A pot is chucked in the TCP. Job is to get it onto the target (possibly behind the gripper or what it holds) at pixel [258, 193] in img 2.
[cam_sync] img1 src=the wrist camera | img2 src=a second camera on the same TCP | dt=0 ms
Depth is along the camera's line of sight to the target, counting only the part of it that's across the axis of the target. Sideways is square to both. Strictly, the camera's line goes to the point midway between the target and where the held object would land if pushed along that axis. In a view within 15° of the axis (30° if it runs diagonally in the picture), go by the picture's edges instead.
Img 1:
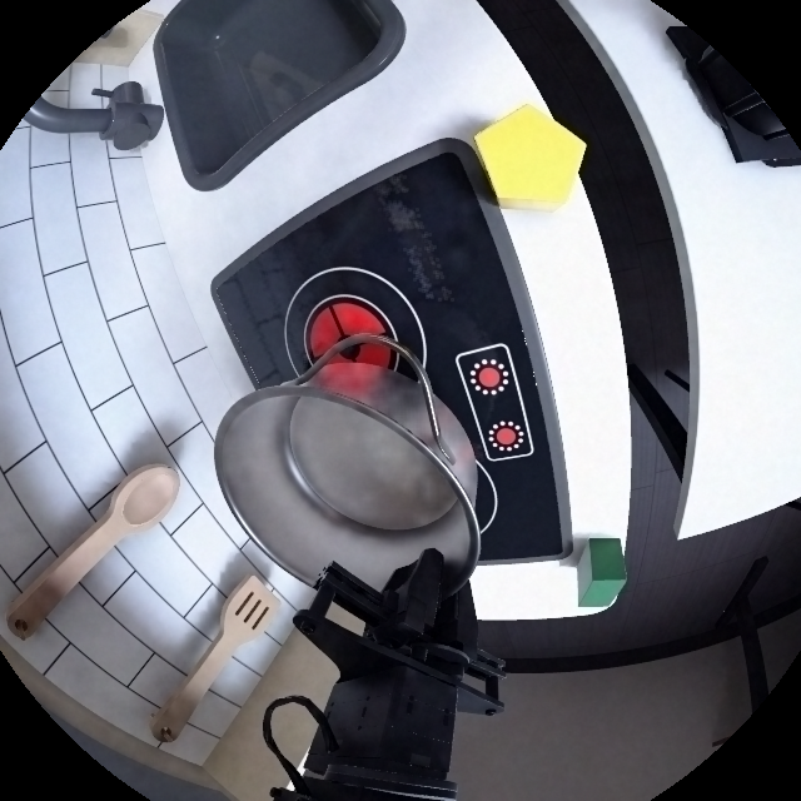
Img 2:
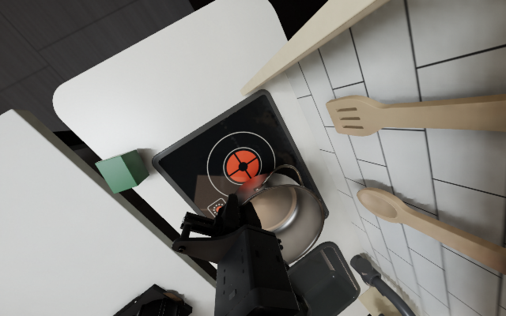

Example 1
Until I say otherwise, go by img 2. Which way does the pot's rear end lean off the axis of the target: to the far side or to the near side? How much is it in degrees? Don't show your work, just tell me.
3° to the far side
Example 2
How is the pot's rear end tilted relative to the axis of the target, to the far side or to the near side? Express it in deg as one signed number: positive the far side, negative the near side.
3
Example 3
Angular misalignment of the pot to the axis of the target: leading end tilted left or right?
Right
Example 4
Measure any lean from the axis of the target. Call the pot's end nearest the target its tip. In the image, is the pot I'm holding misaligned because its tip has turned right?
Yes
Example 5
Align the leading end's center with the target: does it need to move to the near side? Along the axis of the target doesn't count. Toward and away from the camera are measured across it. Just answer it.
Yes
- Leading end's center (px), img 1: (371, 459)
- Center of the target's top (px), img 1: (392, 429)
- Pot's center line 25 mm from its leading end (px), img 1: (352, 488)
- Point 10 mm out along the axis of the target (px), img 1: (386, 438)
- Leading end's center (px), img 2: (265, 205)
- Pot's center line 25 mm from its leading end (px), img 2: (271, 216)
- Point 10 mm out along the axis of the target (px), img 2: (260, 196)
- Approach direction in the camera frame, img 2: [-0.26, -0.23, 0.94]
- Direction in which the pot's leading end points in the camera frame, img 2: [-0.23, -0.31, 0.92]
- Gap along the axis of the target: 33.7 mm
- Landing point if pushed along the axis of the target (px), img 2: (258, 195)
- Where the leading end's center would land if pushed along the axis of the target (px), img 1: (393, 426)
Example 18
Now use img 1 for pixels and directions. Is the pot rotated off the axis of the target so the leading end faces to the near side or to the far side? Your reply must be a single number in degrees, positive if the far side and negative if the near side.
5
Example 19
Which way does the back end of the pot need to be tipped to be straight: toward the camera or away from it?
The back end needs to be tipped away from the camera.
